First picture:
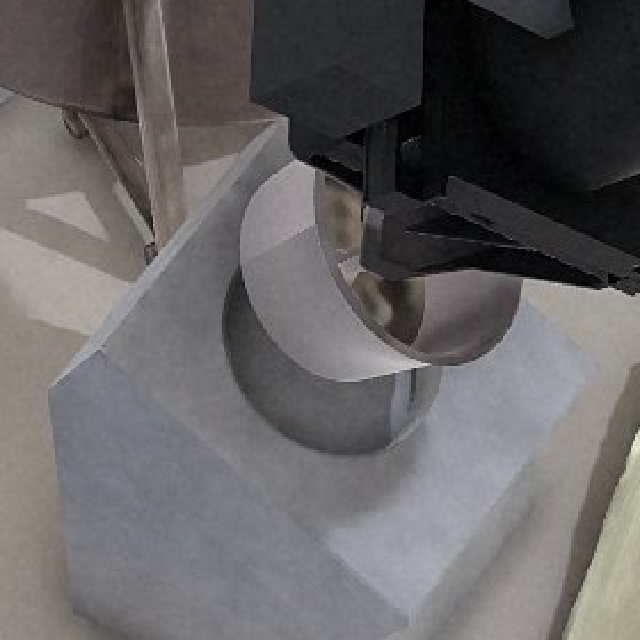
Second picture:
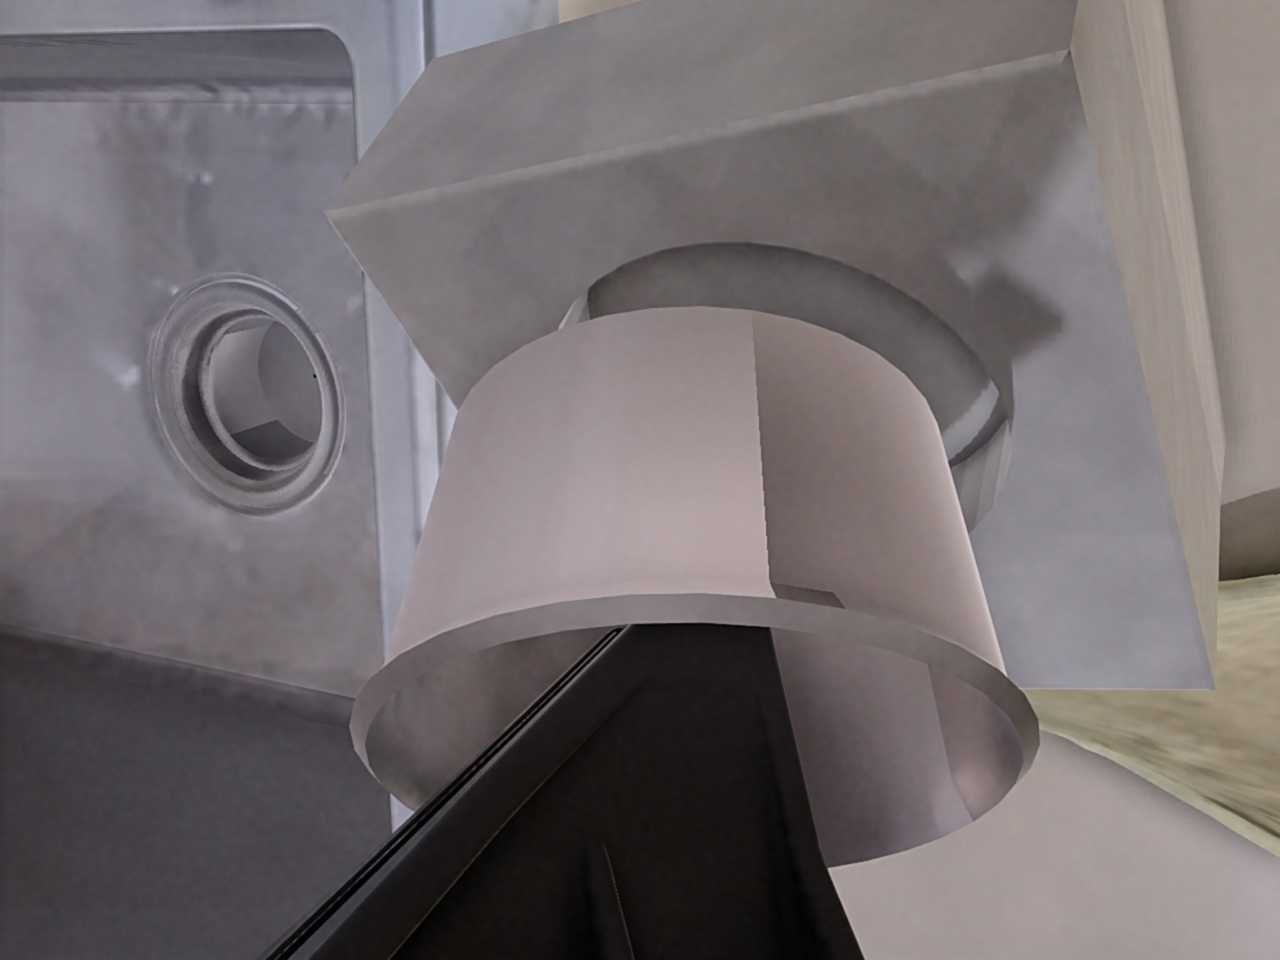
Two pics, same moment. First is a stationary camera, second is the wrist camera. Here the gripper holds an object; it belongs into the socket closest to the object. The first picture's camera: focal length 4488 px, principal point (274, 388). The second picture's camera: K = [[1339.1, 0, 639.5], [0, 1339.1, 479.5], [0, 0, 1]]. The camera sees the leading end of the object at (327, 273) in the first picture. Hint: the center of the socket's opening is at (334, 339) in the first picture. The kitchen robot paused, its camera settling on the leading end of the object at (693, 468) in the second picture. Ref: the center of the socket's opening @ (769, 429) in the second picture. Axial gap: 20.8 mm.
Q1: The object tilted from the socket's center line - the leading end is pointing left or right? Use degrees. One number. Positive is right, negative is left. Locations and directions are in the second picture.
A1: -15.7
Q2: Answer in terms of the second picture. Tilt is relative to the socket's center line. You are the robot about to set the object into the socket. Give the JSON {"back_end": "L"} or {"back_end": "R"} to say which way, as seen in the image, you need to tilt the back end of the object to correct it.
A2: {"back_end": "L"}
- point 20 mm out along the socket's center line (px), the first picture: (366, 315)
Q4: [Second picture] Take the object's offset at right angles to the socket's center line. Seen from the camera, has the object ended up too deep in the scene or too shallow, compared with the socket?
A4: Too shallow
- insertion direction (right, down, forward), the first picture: [-0.39, 0.28, 0.87]
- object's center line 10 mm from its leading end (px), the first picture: (352, 262)
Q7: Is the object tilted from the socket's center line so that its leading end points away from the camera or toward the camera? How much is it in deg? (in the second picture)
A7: toward, 3.8°
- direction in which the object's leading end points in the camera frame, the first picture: [-0.63, 0.27, 0.73]
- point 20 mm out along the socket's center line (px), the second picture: (732, 544)
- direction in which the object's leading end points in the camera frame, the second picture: [0.03, -0.83, 0.56]
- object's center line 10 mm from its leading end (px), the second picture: (693, 542)
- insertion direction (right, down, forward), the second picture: [0.29, -0.73, 0.62]
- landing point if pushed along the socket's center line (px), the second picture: (737, 347)
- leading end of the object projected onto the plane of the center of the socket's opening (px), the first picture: (293, 298)
